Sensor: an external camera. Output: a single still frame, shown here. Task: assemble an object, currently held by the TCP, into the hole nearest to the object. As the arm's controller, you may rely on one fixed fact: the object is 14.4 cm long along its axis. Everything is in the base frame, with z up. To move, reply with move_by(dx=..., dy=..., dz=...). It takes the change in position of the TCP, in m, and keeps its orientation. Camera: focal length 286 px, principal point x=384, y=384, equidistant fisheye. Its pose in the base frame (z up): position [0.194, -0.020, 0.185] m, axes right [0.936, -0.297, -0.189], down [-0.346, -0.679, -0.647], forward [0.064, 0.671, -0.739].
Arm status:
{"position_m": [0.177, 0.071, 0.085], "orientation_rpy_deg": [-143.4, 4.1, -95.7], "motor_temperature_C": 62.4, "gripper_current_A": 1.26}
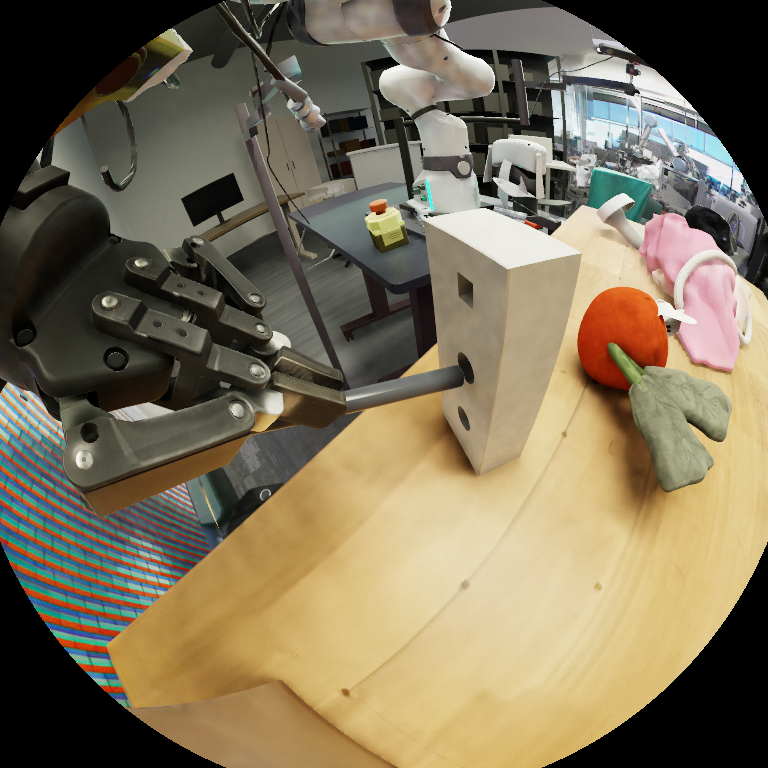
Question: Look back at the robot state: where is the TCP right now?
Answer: [0.177, 0.071, 0.085]
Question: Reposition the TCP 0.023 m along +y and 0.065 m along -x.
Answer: move_by(dx=-0.065, dy=0.023, dz=0.000)
